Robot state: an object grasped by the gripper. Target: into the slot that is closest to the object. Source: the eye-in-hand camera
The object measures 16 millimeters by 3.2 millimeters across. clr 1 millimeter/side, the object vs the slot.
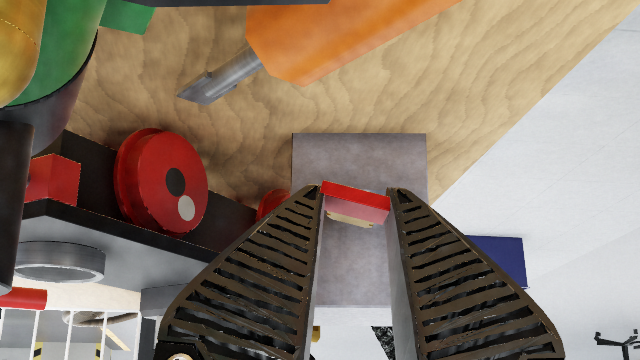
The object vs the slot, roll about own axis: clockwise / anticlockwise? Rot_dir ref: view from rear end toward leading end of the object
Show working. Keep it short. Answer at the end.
Across its leading end, its midline runs from (329, 213) to (370, 224)
Matched to the slot, that would run from (328, 218) to (371, 219)
So it's rolled about 14° clockwise
So: Clockwise

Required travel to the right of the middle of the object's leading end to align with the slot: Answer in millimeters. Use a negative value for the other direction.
+1.0

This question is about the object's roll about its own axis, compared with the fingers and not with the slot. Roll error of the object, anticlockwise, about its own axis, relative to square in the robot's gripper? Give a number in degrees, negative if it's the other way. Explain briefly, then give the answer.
Across its leading end, its midline runs from (329, 213) to (370, 224)
Square in the fingers, that would run from (328, 218) to (371, 220)
So it's rolled about 13° clockwise
So: -13

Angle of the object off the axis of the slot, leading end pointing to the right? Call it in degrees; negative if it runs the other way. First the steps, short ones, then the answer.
Leading end at (349, 219)
20 mm back along its center line: (354, 202)
If it were straight, that would be at (351, 195)
The difference has a component of 3.3 px to the right
At about 4.36 px/mm, that's 3.3 / 4.36 = 0.8 mm
Its rear end leans asin(0.8 / 20) = 2° that way, so its leading end points to the left
So: -2

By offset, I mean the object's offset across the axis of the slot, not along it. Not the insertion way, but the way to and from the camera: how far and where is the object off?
8.8 mm too close to the camera

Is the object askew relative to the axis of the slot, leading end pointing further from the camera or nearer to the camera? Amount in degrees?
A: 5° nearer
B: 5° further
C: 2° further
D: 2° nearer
B

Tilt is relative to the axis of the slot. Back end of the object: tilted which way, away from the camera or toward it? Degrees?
Toward the camera, 5°
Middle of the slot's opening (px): (355, 198)
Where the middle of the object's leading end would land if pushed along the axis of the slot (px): (349, 229)
